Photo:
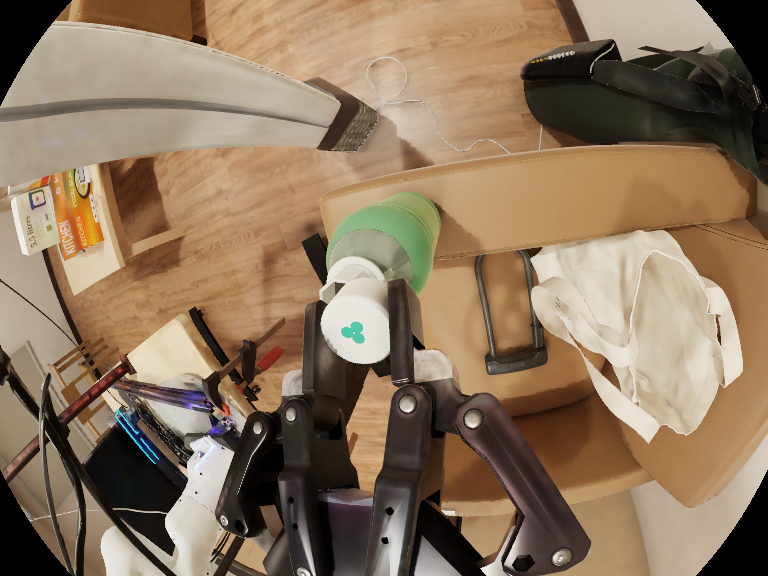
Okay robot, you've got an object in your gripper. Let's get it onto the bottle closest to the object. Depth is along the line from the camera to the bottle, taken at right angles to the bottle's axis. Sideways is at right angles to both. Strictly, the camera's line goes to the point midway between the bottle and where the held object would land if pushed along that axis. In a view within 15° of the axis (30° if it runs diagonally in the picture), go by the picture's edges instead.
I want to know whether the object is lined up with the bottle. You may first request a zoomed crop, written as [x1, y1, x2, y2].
[270, 230, 440, 400]
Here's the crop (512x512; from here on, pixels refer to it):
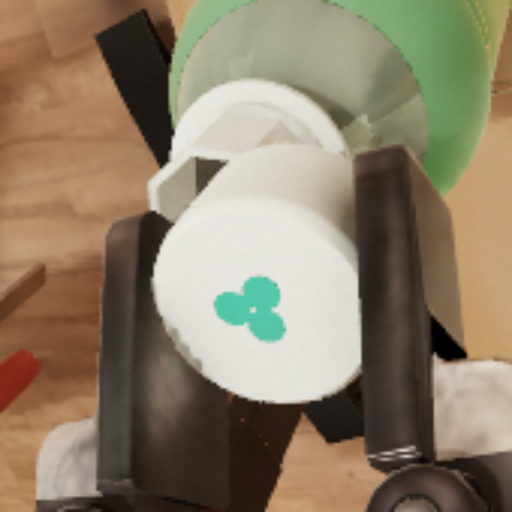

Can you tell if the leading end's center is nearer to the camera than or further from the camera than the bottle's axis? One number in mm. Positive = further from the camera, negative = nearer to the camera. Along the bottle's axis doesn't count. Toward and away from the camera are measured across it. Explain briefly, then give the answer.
Leading end at [298, 242], bottle at [218, 221]
Gap along the axis ≈ 4.6 mm
Pushed straight on, it lands at [307, 228]
Its miss has a component of 44.7 px nearer to the camera
Scale that way ≈ 5.72 px/mm
Offset = 44.7 / 5.72 = 7.8 mm
Answer: -7.8

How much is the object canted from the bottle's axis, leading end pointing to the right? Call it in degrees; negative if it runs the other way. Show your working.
Leading end at [298, 242]
10 mm back along its center line: [280, 277]
If it were straight, that would be at [278, 277]
The difference has a component of 1.0 px to the right
At about 7.61 px/mm, that's 1.0 / 7.61 = 0.1 mm
Its rear end leans asin(0.1 / 10) = 1° that way, so its leading end points to the left
Answer: -1
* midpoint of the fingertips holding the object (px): [276, 217]
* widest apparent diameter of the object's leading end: 212 px
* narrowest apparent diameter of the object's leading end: 181 px
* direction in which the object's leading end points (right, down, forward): [0.20, -0.39, 0.90]
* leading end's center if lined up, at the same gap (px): [207, 235]
